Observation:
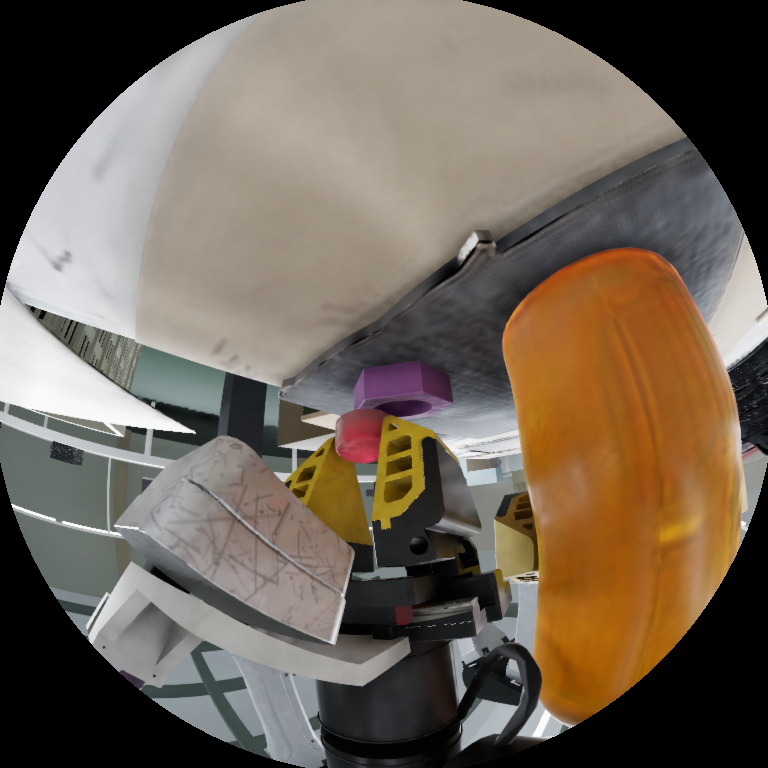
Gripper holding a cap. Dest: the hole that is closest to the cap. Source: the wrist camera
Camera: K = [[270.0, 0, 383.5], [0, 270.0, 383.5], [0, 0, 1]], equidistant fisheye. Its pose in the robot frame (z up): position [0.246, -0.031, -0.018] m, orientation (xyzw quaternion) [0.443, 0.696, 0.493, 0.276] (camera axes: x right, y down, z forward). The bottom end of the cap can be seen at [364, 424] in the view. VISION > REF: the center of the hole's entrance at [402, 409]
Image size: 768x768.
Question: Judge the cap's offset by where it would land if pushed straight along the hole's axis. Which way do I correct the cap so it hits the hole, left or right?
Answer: right
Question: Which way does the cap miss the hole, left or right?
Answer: left
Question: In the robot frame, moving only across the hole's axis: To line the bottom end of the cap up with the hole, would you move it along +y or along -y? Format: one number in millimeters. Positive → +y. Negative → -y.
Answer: +19.9
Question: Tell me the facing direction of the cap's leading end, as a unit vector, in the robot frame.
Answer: [0.30, 0.12, -0.95]
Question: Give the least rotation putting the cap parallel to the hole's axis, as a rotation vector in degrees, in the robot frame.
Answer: [-7, 17, 0]
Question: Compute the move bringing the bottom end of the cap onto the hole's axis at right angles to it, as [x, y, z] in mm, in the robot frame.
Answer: [-7.9, 19.9, 0.0]
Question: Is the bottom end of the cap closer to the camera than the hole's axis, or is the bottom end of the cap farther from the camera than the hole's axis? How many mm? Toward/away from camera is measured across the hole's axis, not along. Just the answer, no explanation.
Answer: Closer, 2.3 mm
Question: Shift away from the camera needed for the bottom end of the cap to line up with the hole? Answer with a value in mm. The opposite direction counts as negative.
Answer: +2.3
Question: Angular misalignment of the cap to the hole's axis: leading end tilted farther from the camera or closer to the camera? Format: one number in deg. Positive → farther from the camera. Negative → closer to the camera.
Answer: +18.5
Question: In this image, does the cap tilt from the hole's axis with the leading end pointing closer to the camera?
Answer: No
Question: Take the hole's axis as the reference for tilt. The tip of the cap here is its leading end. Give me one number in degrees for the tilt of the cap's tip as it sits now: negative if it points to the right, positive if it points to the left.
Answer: +1.9°
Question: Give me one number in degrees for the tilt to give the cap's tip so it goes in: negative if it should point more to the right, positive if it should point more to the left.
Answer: -1.9°
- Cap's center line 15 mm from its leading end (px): [366, 448]
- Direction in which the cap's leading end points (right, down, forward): [-0.08, -0.76, 0.64]
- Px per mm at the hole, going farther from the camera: 0.5
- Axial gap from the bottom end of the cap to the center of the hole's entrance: 7.8 mm
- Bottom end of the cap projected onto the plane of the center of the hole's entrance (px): [364, 410]
